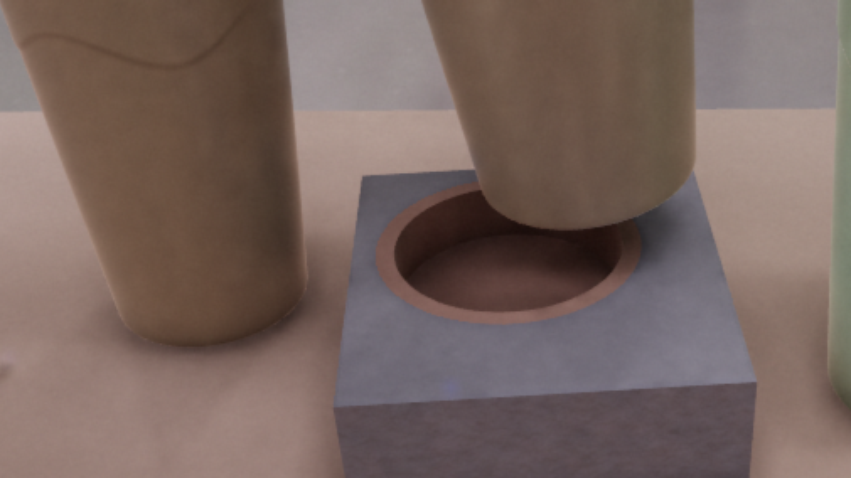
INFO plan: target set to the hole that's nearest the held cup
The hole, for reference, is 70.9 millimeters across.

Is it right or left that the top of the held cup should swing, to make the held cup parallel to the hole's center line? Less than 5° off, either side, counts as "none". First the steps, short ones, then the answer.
Lower end at x=587, y=169
50 mm back along its center line: x=563, y=21
If it were straight, that would be at x=585, y=16
The difference has a component of 21.9 px left
At about 3.52 px/mm, that's 21.9 / 3.52 = 6.2 mm
Its top leans asin(6.2 / 50) = 7° that way, so its lower end points right
Answer: right
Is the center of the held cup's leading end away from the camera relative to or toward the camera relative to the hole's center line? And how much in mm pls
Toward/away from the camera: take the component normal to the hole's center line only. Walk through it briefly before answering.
Lower end at x=587, y=169, hole at x=508, y=244
Gap along the axis ≈ 19.9 mm
Pushed straight in, it lands at x=588, y=224
Its miss has a component of 17.1 px away from the camera
Scale that way ≈ 1.72 px/mm
Offset = 17.1 / 1.72 = 9.9 mm
Answer: 9.9 mm away
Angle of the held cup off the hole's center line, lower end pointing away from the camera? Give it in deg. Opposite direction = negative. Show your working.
If it were straight, the held cup would be seen about 60° from end-on
It's seen about 58° from end-on
Its top leans 60 - 58 = 2° toward the camera, so its lower end points away from the camera
Answer: 2
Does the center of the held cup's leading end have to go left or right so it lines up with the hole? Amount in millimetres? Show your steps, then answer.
Lower end at x=587, y=169, hole at x=508, y=244
Gap along the axis ≈ 19.9 mm
Pushed straight in, it lands at x=588, y=224
Its miss has a component of 81.2 px right
Scale that way ≈ 3.19 px/mm
Offset = 81.2 / 3.19 = 25.5 mm
Answer: 25.5 mm left
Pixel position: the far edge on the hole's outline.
x=508, y=186
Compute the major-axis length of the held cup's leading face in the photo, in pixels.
216
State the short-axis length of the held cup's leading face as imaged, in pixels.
115
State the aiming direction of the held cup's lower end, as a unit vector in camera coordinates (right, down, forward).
[0.17, 0.78, 0.61]
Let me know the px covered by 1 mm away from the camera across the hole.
1.8
